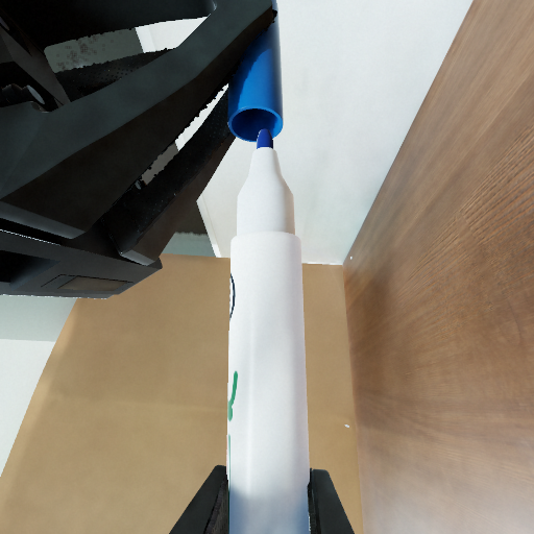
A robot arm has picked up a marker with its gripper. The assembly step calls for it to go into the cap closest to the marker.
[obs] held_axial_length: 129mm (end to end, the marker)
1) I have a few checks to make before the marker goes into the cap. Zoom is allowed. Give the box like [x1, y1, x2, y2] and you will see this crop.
[160, 0, 420, 260]
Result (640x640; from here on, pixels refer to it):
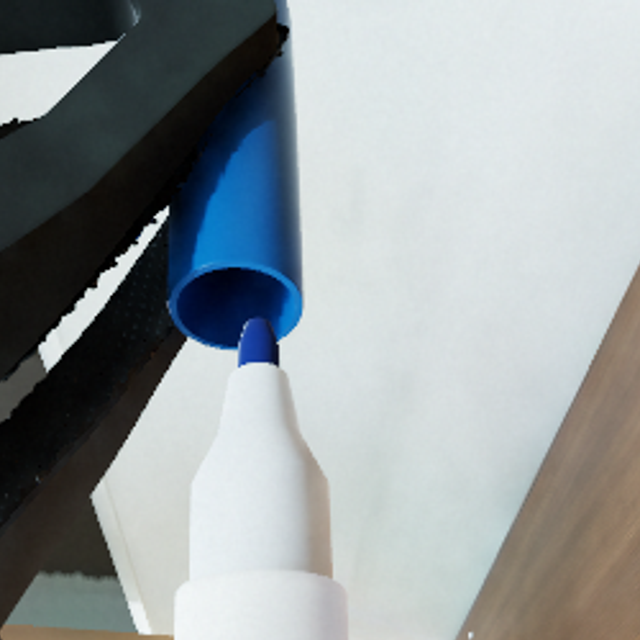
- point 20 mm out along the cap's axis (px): [238, 478]
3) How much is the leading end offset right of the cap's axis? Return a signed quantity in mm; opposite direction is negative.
2.3
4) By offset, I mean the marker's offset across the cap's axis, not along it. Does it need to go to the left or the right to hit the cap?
left
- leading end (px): [258, 320]
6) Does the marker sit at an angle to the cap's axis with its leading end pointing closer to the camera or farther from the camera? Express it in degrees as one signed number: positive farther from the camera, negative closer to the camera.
1.4
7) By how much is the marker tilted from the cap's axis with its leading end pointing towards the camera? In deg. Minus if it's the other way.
-1.4
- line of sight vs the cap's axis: 54.1 degrees
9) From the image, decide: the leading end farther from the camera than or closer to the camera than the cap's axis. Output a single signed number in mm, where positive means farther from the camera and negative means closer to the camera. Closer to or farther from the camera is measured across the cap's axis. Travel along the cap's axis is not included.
-9.6
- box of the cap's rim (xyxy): [176, 268, 295, 346]
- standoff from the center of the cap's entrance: 8.0 mm
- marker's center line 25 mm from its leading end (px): [260, 567]
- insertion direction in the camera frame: [-0.02, -0.99, 0.15]
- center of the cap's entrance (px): [236, 310]
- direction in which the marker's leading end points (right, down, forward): [-0.01, -0.98, 0.17]
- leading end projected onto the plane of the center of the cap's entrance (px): [257, 246]
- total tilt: 1.4 degrees
